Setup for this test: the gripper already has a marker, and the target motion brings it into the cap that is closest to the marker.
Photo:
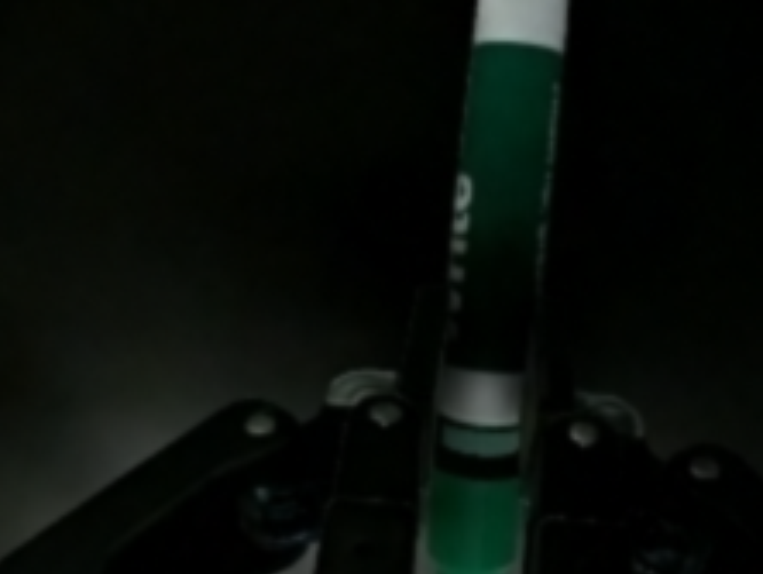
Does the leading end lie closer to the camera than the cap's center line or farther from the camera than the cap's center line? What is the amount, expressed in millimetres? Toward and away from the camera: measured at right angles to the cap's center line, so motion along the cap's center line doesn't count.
Hard to tell from this view: probably between 5.0 mm closer and 5.0 mm farther. I'd look again from closer, or from another side.
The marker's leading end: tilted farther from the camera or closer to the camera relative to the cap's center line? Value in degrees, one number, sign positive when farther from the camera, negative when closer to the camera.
0.1
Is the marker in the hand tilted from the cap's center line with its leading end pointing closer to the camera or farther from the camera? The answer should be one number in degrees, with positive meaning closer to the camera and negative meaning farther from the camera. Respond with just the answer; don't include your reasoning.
-0.1
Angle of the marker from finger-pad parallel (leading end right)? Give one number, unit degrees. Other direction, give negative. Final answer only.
0.5
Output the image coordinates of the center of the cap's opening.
(478, 464)
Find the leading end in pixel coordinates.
(478, 460)
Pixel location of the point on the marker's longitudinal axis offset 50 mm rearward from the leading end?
(500, 221)
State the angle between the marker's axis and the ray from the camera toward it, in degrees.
71.5°
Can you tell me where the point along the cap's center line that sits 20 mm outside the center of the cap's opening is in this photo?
(486, 372)
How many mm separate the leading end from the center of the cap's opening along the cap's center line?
1.2 mm
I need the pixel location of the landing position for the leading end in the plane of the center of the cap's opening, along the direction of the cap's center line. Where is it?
(477, 465)
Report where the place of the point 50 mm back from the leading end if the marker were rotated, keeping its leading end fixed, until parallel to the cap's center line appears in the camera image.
(498, 220)
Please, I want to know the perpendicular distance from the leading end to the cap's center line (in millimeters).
0.9 mm
